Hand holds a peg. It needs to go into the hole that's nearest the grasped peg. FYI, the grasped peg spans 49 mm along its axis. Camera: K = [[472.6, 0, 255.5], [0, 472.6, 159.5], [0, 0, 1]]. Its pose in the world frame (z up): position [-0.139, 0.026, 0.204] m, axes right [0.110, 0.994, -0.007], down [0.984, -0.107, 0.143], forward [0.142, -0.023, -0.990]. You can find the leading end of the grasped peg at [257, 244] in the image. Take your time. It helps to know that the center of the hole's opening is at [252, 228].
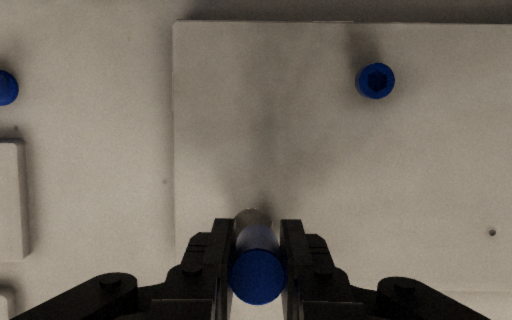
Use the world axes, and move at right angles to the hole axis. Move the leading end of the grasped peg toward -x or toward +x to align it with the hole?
-x
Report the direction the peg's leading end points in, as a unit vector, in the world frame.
[0.13, -0.02, -0.99]
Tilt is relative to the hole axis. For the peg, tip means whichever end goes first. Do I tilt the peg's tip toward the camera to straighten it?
Yes.
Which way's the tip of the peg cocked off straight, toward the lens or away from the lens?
Away
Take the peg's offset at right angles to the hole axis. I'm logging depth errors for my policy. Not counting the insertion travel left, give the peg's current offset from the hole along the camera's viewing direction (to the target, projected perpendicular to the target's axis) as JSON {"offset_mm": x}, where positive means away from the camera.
{"offset_mm": 4}
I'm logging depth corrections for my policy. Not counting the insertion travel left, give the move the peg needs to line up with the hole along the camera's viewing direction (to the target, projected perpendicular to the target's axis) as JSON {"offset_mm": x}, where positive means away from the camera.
{"offset_mm": -4}
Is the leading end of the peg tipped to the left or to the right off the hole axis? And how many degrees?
0°
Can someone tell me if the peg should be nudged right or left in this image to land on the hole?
It should be nudged left.
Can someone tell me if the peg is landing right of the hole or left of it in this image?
It's landing right of it.
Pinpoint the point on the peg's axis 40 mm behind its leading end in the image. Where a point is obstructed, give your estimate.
[257, 269]
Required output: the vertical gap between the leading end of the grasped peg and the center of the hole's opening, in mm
8 mm
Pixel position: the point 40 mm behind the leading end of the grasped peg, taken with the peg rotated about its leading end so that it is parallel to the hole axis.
[256, 287]
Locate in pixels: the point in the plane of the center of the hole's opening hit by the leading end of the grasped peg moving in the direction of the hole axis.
[257, 238]
